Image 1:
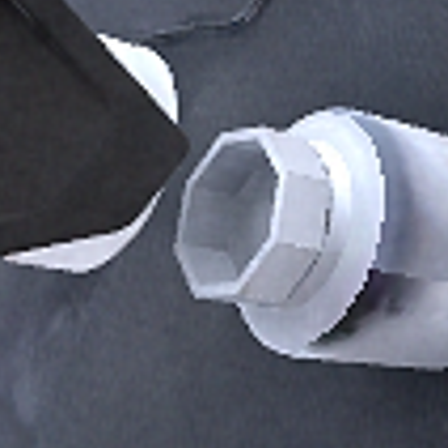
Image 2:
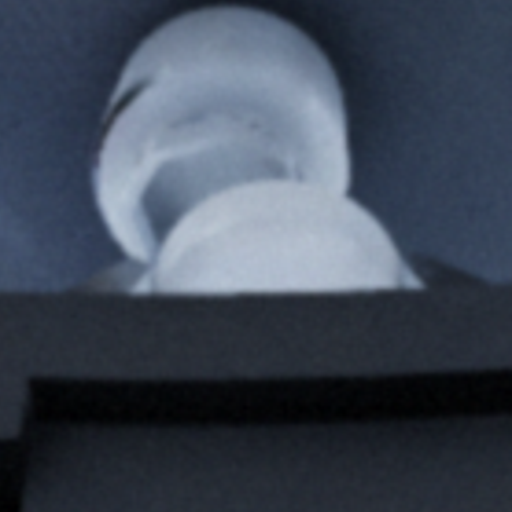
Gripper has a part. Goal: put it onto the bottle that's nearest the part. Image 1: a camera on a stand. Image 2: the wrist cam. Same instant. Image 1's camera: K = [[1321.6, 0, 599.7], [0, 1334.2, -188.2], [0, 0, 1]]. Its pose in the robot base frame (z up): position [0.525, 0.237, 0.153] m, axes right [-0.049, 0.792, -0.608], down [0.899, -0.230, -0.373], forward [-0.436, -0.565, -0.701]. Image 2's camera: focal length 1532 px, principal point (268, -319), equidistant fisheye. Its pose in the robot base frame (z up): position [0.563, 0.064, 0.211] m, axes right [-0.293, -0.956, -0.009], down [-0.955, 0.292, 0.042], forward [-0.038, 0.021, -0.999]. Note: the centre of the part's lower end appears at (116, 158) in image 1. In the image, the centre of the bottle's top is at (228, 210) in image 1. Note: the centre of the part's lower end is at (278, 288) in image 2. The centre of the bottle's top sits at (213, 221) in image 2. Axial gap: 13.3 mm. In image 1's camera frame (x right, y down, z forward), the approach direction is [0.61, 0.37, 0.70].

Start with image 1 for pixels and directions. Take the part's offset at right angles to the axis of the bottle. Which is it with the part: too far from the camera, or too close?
Too far from the camera, 7 mm.

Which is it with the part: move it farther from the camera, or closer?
Move it closer to the camera, 7 mm.
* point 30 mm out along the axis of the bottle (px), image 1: (13, 166)
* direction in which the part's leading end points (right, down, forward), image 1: [0.61, 0.38, 0.69]
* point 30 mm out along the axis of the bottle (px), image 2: (200, 336)
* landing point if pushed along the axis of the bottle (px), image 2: (278, 240)
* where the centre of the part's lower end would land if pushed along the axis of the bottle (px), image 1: (203, 177)
